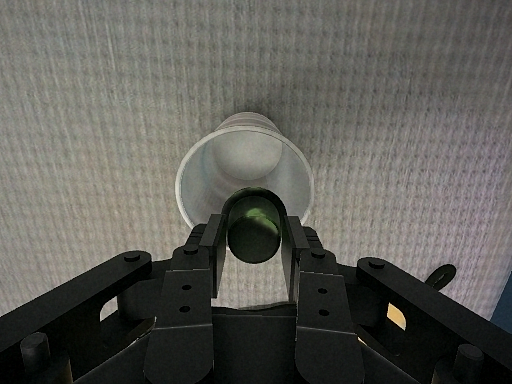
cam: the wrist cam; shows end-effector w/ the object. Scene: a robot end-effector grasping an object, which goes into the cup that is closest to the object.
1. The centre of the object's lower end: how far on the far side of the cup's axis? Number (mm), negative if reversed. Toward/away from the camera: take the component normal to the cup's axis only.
9.5
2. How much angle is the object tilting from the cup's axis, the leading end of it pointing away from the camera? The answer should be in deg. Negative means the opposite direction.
10
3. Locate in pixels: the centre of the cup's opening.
[245, 194]
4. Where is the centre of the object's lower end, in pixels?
[254, 218]
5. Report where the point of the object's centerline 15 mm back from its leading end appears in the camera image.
[254, 229]
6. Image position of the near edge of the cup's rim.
[245, 130]
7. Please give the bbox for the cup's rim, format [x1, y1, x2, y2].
[179, 131, 309, 249]
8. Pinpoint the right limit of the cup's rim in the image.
[309, 195]
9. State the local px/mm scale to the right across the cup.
1.9
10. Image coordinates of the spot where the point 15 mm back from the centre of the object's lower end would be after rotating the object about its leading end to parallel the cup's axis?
[254, 234]
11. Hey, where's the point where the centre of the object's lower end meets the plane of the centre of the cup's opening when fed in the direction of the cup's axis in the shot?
[253, 211]
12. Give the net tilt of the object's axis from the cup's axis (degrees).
10
